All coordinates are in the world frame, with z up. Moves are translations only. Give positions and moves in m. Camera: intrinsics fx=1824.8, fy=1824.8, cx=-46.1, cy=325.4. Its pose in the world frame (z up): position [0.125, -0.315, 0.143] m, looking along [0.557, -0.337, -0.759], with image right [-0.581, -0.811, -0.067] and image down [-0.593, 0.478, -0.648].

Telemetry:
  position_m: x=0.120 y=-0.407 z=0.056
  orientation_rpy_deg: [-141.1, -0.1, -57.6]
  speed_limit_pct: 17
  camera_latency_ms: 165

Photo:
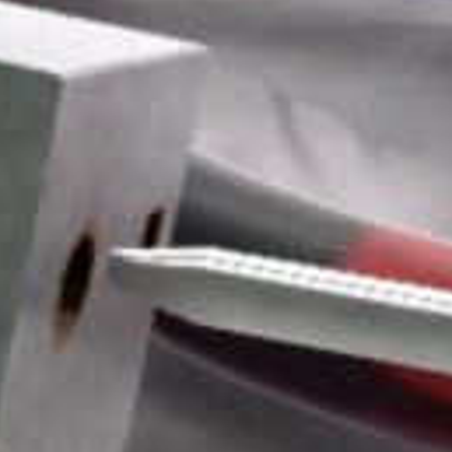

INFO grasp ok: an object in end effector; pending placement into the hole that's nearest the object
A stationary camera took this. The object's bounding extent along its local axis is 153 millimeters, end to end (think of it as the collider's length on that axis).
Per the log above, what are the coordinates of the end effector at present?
x=0.120 y=-0.407 z=0.056
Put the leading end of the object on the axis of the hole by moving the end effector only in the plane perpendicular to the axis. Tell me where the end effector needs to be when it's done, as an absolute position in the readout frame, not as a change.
x=0.120 y=-0.407 z=0.053
